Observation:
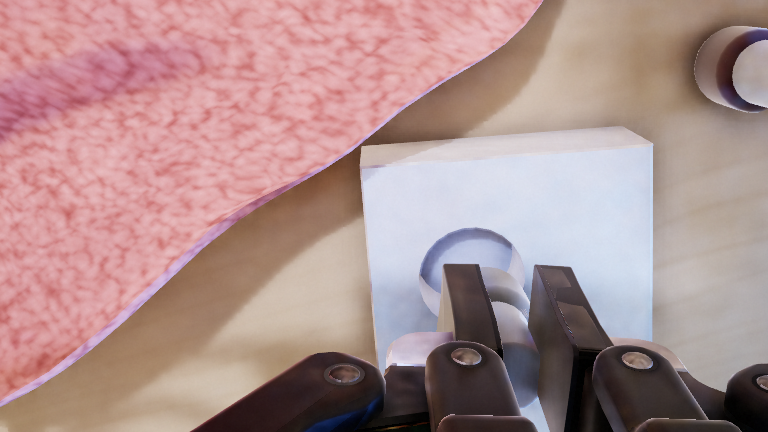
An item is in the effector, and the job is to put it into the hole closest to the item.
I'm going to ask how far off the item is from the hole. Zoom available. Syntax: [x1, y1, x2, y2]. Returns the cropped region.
[330, 182, 580, 432]
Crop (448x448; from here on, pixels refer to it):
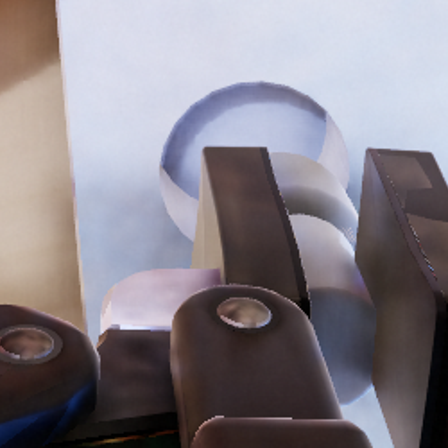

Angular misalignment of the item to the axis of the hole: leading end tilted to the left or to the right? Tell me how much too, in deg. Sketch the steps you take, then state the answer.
Leading end at [275, 219]
30 mm back along its center line: [307, 308]
If it were straight, that would be at [307, 314]
The difference has a component of 2.0 px to the right
At about 8.74 px/mm, that's 2.0 / 8.74 = 0.2 mm
Its tail end leans asin(0.2 / 30) = 0° that way
Answer: 0°

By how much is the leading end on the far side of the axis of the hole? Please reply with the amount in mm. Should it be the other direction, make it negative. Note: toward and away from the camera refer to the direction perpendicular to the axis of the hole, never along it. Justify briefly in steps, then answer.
Leading end at [275, 219], hole at [254, 172]
Gap along the axis ≈ 1.9 mm
Pushed straight in, it lands at [273, 214]
Its miss has a component of 46.0 px further from the camera
Scale that way ≈ 6.98 px/mm
Offset = 46.0 / 6.98 = 6.6 mm
Answer: 6.6

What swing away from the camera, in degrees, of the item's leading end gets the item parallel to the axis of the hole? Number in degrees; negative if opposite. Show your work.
Leading end at [275, 219]
30 mm back along its center line: [307, 308]
If it were straight, that would be at [307, 314]
The difference has a component of 5.8 px nearer to the camera
At about 8.01 px/mm, that's 5.8 / 8.01 = 0.7 mm
Its tail end leans asin(0.7 / 30) = 1° that way, so its leading end points further from the camera
Answer: -1
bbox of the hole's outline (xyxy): [158, 81, 349, 261]
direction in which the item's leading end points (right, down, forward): [-0.01, -0.23, 0.97]
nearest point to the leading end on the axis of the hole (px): [255, 177]
